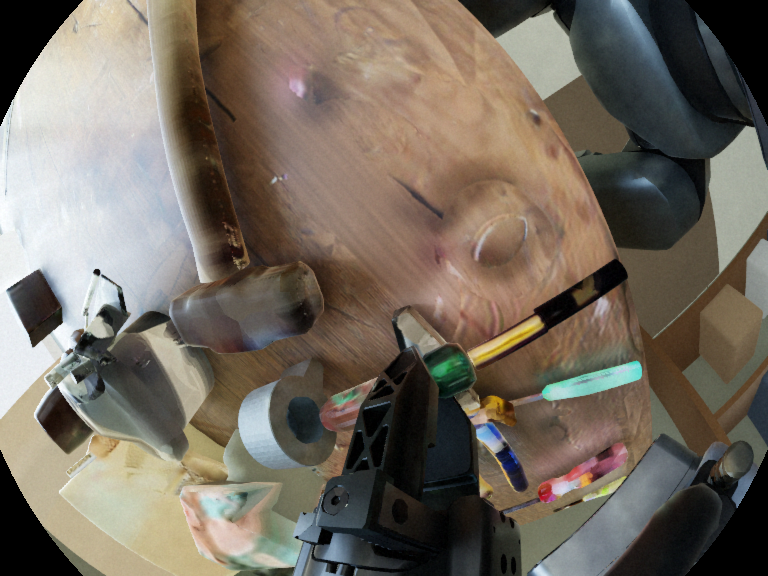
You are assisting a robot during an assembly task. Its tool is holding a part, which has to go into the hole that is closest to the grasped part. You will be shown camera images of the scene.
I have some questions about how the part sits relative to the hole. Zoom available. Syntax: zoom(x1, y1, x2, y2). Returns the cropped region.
zoom(250, 360, 380, 490)
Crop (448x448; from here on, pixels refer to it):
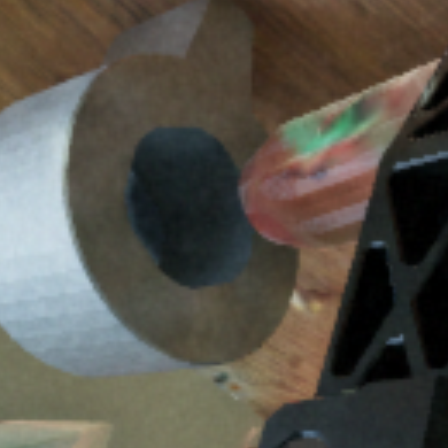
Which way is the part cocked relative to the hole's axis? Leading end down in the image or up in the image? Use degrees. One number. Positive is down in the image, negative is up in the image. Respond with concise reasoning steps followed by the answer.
Leading end at (269, 201)
20 mm back along its center line: (367, 165)
If it were straight, that would be at (366, 173)
The difference has a component of 6.8 px up in the image
At about 6.44 px/mm, that's 6.8 / 6.44 = 1.1 mm
Its back end leans asin(1.1 / 20) = 3° that way, so its leading end points down in the image
Final answer: 3
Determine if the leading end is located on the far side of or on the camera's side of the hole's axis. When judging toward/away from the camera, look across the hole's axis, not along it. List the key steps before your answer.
Leading end at (269, 201), hole at (194, 205)
Gap along the axis ≈ 4.2 mm
Pushed straight in, it lands at (250, 206)
Its miss has a component of 53.4 px away from the camera
Scale that way ≈ 4.12 px/mm
Offset = 53.4 / 4.12 = 13.0 mm
Final answer: far side
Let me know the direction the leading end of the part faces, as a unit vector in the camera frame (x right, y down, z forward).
[-0.83, 0.48, 0.27]
